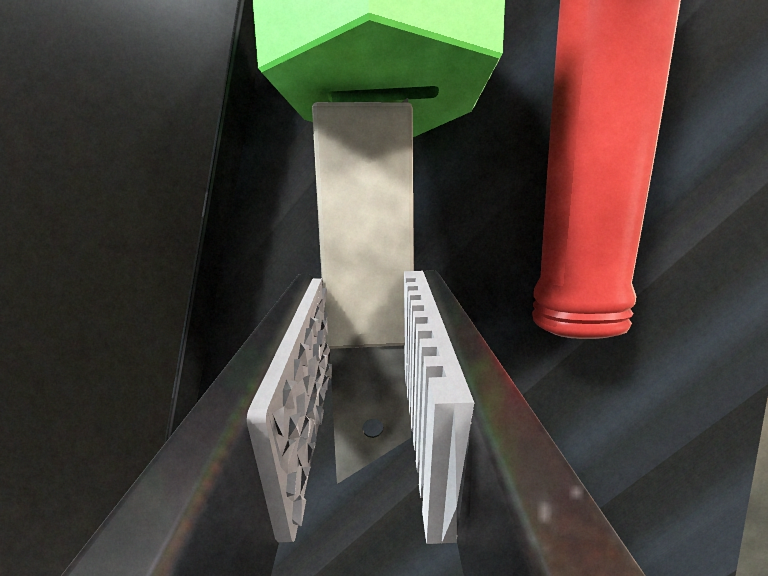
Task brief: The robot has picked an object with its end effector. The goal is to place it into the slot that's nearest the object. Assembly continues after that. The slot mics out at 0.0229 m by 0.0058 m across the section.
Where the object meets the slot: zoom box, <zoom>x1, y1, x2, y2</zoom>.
<zoom>90, 20, 550, 480</zoom>
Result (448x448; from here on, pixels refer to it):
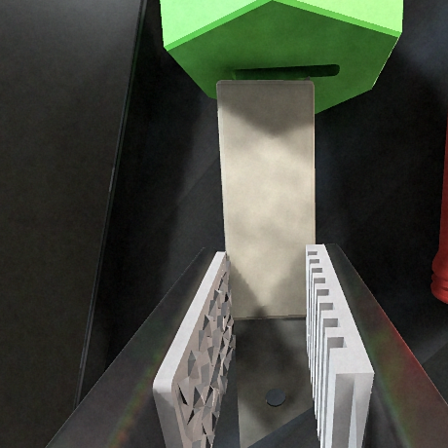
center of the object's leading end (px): (267, 74)
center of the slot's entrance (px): (284, 73)
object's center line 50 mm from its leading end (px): (269, 312)
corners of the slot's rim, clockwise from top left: (227, 69), (341, 63), (338, 76), (234, 81)
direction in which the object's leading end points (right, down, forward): [0.00, -0.99, -0.17]
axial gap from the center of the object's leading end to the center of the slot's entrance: 2 mm
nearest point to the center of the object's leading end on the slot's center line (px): (284, 81)
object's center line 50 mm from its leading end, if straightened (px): (273, 312)
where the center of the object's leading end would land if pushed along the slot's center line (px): (266, 66)
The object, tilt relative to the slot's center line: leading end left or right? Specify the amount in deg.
right, 1°
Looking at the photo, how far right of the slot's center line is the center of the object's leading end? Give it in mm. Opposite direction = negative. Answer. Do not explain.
-4
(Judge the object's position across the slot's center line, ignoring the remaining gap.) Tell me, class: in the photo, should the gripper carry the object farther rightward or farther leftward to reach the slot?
It should carry it farther rightward.
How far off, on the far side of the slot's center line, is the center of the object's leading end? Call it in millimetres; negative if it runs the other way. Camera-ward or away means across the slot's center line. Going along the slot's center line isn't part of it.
-3
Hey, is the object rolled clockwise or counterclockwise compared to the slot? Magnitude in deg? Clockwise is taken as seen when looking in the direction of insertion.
clockwise, 8°
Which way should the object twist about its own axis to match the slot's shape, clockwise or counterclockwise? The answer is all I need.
counterclockwise
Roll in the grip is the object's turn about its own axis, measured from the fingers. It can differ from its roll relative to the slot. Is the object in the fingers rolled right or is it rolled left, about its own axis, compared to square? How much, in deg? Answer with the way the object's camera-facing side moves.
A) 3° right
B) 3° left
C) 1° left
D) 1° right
A
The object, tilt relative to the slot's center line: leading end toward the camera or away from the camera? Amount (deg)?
0°
